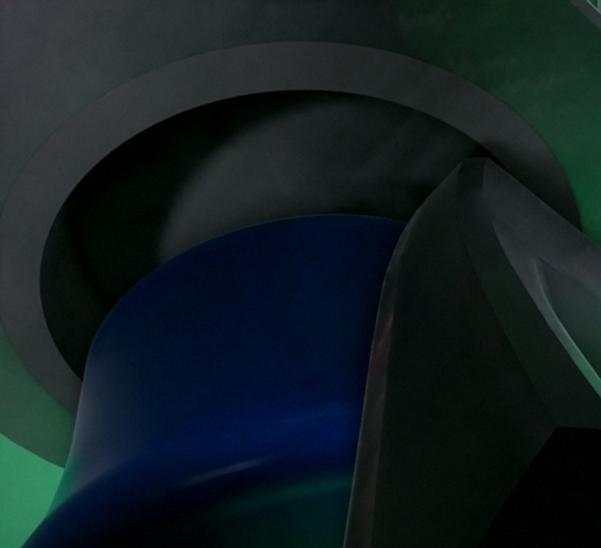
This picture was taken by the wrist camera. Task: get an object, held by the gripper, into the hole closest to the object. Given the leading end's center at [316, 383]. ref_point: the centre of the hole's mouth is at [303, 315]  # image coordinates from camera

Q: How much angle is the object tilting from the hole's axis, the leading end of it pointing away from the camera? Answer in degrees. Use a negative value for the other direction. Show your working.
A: Leading end at [316, 383]
10 mm back along its center line: [329, 472]
If it were straight, that would be at [324, 472]
The difference has a component of 0.8 px away from the camera
At about 6.22 px/mm, that's 0.8 / 6.22 = 0.1 mm
Its tail end leans asin(0.1 / 10) = 1° that way, so its leading end points towards the camera
Answer: -1
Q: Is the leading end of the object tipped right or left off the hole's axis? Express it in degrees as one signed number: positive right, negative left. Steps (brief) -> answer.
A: Leading end at [316, 383]
10 mm back along its center line: [329, 472]
If it were straight, that would be at [324, 472]
The difference has a component of 4.7 px right
At about 11.35 px/mm, that's 4.7 / 11.35 = 0.4 mm
Its tail end leans asin(0.4 / 10) = 2° that way, so its leading end points left
Answer: -2
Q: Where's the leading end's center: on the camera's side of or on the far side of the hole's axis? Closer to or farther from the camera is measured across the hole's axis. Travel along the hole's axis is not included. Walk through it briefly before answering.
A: Leading end at [316, 383], hole at [303, 315]
Gap along the axis ≈ 1.4 mm
Pushed straight in, it lands at [315, 372]
Its miss has a component of 58.6 px away from the camera
Scale that way ≈ 7.0 px/mm
Offset = 58.6 / 7.0 = 8.4 mm
Answer: far side
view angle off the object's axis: 52 deg
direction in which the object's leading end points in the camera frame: [-0.16, -0.67, 0.72]
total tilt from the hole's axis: 2 deg
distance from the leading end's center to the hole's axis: 8.4 mm
